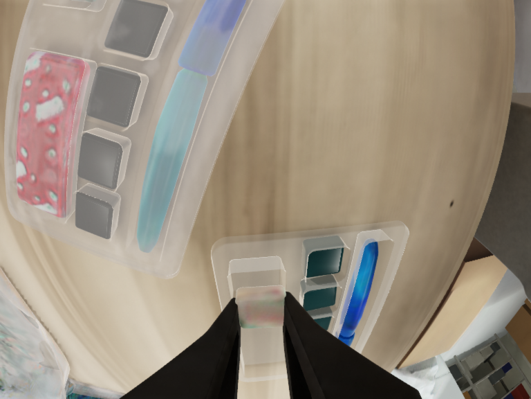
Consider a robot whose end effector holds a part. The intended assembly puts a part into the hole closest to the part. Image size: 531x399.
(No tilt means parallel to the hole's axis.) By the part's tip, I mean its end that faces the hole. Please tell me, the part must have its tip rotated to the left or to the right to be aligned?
To the left.

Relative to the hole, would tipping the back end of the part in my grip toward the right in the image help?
Yes

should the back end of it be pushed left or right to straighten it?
right

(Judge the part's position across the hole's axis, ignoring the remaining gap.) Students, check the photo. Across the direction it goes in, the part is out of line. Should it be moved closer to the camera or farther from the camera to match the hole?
Farther

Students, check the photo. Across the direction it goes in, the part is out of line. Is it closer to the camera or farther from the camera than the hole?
Closer

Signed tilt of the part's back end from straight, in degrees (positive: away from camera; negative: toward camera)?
-6°

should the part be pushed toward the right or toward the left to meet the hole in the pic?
toward the left

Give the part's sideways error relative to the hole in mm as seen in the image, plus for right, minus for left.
+1.2 mm
